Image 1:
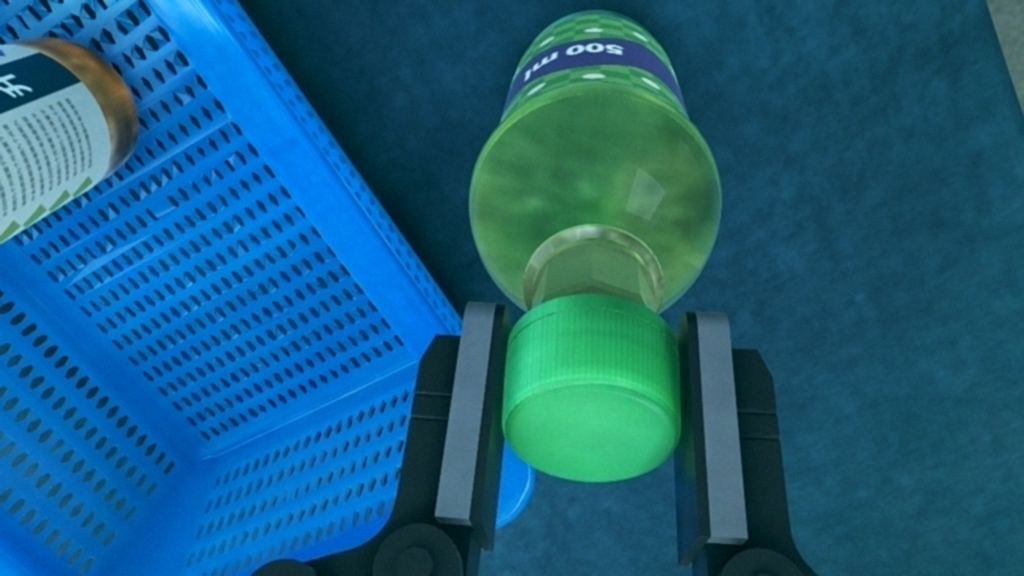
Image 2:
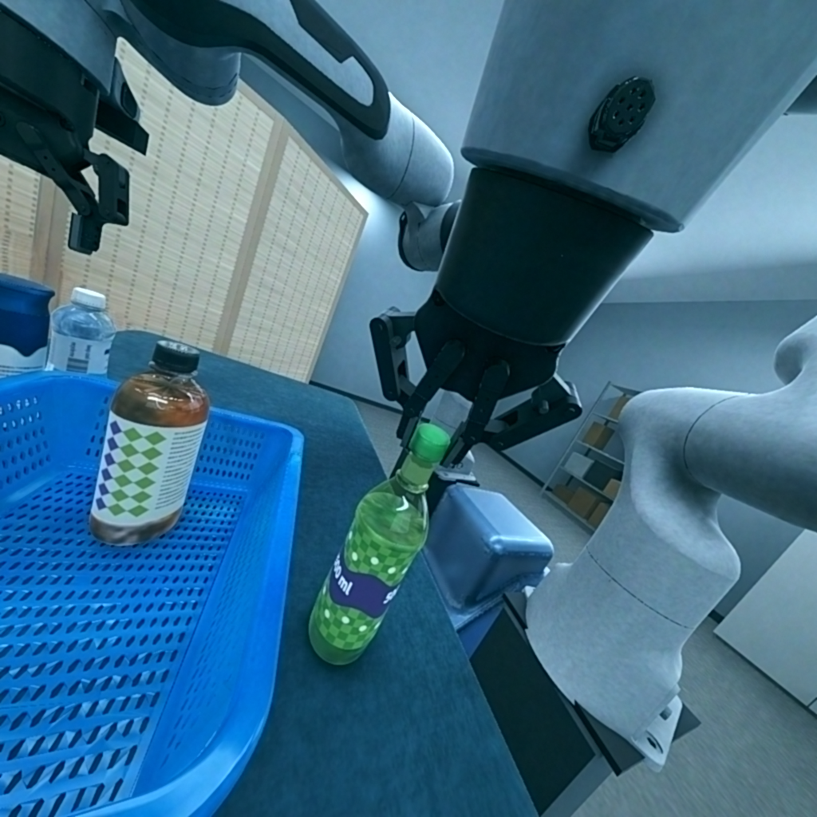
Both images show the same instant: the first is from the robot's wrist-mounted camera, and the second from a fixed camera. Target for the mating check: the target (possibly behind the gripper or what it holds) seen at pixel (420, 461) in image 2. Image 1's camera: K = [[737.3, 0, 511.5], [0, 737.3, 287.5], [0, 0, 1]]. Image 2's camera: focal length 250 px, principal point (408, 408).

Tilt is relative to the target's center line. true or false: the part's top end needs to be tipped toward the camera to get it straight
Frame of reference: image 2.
false
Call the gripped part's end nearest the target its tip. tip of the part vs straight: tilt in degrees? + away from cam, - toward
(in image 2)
+15.4°
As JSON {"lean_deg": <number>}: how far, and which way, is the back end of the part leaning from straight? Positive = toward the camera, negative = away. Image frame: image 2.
{"lean_deg": 15.4}
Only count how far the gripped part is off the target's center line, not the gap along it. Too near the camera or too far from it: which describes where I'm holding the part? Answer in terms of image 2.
Too far from it.
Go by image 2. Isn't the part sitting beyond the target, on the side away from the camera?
Yes
